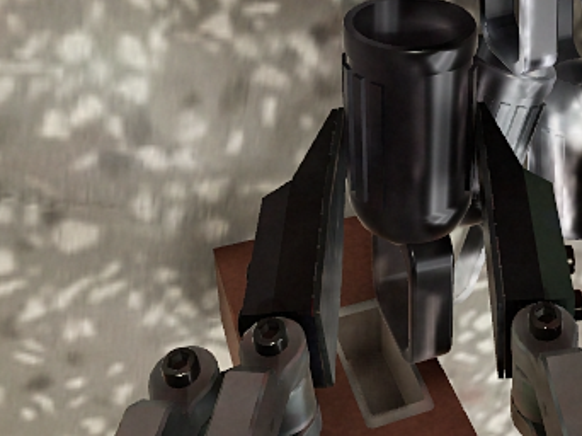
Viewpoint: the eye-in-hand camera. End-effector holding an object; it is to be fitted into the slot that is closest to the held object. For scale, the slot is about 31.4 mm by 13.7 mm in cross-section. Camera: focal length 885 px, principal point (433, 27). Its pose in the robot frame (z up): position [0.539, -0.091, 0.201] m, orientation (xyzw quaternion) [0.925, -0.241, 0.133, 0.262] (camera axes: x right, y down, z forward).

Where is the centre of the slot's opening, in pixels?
(375, 357)
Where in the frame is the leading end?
(410, 331)
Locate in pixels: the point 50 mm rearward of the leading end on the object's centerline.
(416, 157)
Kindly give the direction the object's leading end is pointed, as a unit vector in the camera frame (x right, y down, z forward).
[-0.04, 0.91, 0.42]
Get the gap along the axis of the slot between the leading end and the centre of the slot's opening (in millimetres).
4.8 mm
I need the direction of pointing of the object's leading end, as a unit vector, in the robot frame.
[-0.45, -0.89, 0.02]
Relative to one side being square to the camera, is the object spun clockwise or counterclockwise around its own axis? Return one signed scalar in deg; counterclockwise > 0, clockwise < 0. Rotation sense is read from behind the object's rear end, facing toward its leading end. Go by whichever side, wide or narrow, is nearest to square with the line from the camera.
23
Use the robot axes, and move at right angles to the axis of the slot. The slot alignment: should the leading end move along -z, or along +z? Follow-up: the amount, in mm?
+z, 0.3 mm
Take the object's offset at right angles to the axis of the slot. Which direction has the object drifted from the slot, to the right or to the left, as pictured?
It has drifted to the right.
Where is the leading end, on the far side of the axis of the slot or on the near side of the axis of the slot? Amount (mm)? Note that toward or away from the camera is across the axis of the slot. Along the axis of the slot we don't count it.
far side, 3.3 mm
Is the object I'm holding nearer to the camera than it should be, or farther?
It's farther than it should be.
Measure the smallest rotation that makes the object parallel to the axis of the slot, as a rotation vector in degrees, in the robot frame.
[1, 0, 1]
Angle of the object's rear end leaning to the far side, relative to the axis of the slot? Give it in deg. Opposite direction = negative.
1
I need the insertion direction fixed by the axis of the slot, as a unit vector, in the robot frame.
[-0.43, -0.90, 0.00]
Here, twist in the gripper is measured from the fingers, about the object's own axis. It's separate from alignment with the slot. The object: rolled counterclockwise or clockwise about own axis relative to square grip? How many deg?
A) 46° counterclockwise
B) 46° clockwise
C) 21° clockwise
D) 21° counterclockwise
D
